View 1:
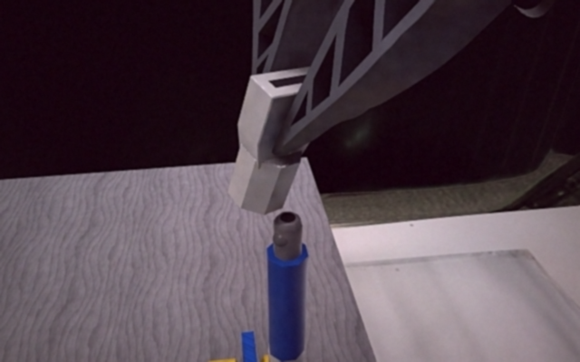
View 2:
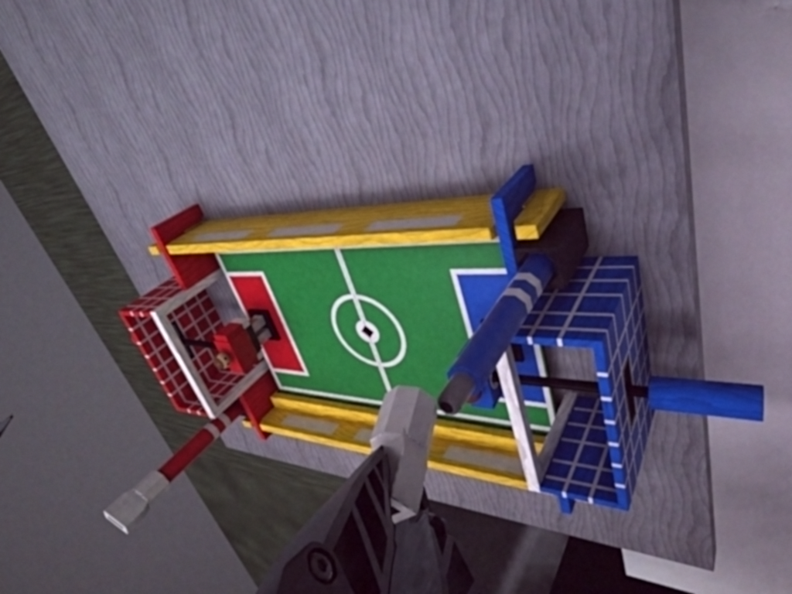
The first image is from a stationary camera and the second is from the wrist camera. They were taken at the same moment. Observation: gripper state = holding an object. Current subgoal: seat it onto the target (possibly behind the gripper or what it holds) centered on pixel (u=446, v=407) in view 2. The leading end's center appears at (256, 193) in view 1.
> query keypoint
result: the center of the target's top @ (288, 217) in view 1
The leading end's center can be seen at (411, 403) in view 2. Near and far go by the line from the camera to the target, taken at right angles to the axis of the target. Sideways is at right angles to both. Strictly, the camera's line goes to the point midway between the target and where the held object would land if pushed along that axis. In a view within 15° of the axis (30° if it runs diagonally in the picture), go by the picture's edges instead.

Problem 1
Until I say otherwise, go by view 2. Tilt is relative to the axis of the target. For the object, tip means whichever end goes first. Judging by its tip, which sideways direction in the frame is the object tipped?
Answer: Left
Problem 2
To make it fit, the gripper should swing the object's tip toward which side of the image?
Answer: Right
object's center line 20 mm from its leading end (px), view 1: (275, 139)
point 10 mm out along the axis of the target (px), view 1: (288, 189)
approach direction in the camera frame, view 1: [-0.01, 0.82, 0.57]
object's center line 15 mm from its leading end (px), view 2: (400, 443)
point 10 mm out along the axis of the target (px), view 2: (432, 429)
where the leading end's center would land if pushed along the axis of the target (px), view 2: (419, 391)
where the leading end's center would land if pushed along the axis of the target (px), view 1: (257, 208)
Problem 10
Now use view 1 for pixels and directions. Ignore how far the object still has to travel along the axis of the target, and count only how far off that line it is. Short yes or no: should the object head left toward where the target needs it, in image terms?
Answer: No
